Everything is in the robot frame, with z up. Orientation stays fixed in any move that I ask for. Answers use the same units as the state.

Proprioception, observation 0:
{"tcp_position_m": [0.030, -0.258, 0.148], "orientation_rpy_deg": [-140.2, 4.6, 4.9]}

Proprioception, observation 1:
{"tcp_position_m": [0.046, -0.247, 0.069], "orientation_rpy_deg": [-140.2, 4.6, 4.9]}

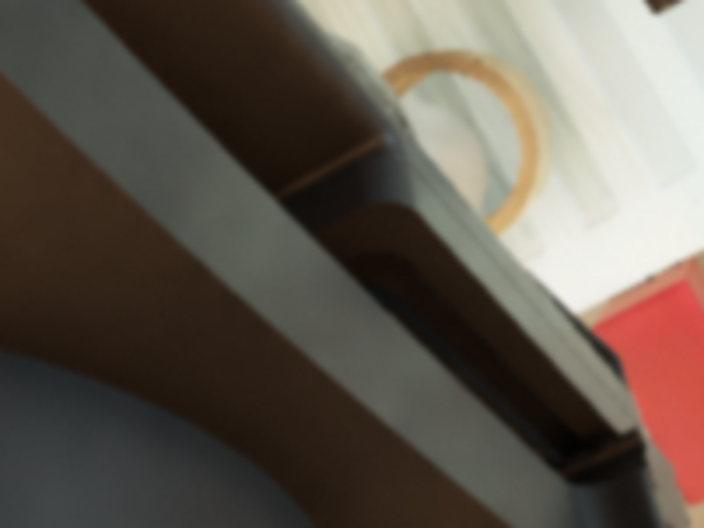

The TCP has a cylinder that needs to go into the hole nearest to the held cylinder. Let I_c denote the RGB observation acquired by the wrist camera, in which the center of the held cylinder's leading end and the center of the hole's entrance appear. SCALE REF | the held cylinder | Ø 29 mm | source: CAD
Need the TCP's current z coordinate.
0.069
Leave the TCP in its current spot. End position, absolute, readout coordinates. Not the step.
[0.046, -0.247, 0.069]
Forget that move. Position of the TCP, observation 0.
[0.030, -0.258, 0.148]
